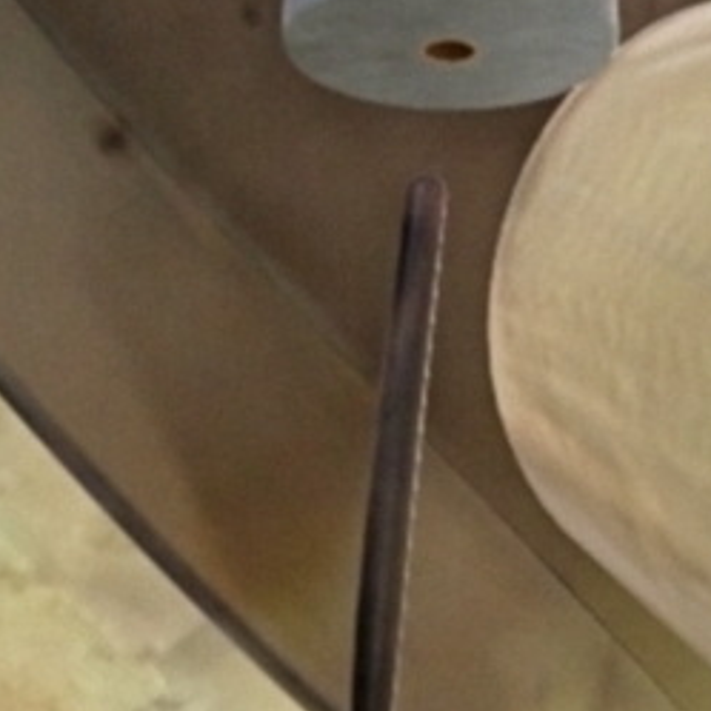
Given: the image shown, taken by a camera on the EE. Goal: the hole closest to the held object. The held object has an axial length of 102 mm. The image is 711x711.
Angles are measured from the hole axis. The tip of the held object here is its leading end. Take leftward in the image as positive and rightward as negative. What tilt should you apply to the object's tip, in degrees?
5°

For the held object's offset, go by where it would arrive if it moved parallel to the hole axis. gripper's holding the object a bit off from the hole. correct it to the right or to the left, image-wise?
to the right

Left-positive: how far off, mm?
3 mm

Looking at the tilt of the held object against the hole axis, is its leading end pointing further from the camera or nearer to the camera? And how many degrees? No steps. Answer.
nearer, 14°

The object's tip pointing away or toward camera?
toward

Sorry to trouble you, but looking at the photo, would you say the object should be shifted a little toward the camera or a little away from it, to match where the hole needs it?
toward

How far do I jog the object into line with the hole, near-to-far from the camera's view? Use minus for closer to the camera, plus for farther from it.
-2 mm

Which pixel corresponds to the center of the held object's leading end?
(427, 172)

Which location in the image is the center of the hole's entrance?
(449, 51)

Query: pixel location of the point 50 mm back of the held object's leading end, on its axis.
(389, 579)

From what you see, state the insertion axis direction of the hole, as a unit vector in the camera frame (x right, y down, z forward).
[0.01, -0.95, 0.30]

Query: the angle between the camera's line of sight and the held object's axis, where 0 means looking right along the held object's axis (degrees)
87°

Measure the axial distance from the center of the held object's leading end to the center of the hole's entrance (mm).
15 mm

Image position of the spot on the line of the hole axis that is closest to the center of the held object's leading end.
(448, 169)

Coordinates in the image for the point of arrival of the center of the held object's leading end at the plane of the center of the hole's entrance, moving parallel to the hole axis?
(429, 56)
